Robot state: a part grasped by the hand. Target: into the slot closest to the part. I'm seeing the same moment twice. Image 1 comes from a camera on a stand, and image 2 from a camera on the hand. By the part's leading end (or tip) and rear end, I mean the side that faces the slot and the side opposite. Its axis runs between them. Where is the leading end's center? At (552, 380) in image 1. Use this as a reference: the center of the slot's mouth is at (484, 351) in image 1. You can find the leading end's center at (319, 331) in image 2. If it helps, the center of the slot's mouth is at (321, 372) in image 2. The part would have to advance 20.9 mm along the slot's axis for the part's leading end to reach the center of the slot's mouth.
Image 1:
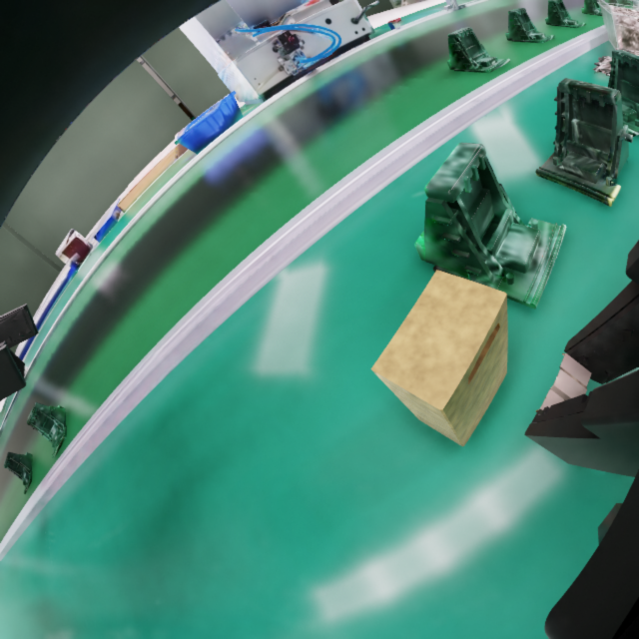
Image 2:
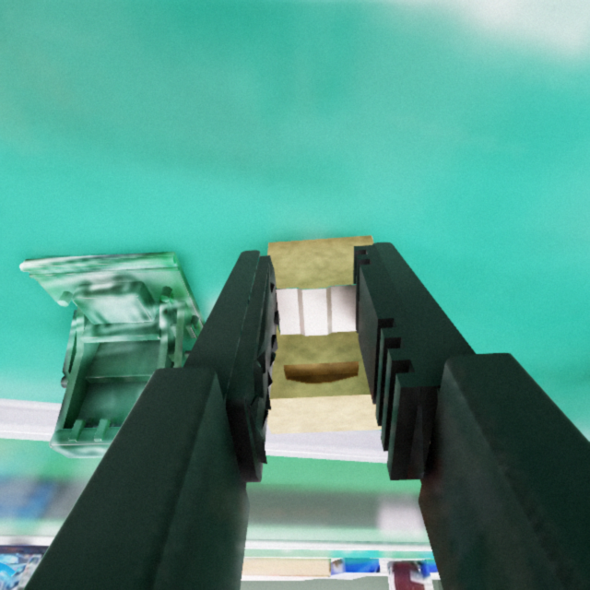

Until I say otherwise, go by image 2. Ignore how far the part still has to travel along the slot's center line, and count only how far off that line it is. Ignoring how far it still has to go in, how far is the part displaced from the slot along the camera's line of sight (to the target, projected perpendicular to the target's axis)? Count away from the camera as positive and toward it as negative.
-1.7 mm
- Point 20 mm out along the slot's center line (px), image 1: (549, 381)
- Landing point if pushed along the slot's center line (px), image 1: (484, 348)

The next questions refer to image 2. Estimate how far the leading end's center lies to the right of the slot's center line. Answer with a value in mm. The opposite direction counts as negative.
0.1

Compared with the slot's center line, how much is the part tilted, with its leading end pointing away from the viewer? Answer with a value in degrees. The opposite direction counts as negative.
-25
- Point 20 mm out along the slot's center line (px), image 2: (319, 327)
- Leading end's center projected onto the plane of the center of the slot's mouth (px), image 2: (322, 378)
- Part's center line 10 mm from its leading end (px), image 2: (317, 286)
